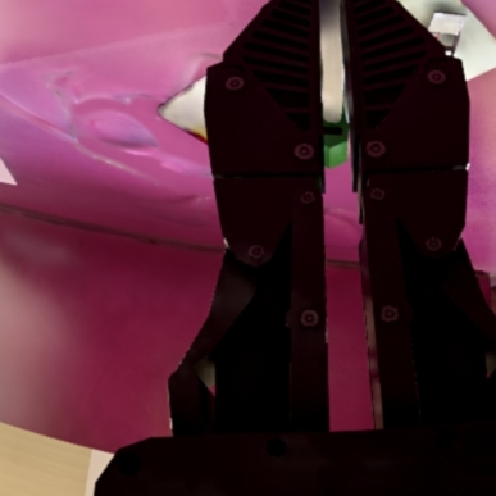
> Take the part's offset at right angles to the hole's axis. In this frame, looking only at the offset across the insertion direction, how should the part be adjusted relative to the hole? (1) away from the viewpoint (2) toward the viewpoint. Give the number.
2
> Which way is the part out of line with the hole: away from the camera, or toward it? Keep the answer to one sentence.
It is out of line away from the camera.
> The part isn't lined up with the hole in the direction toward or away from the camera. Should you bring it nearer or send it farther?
Nearer
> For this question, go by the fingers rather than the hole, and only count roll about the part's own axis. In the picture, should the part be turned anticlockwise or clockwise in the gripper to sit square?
anticlockwise
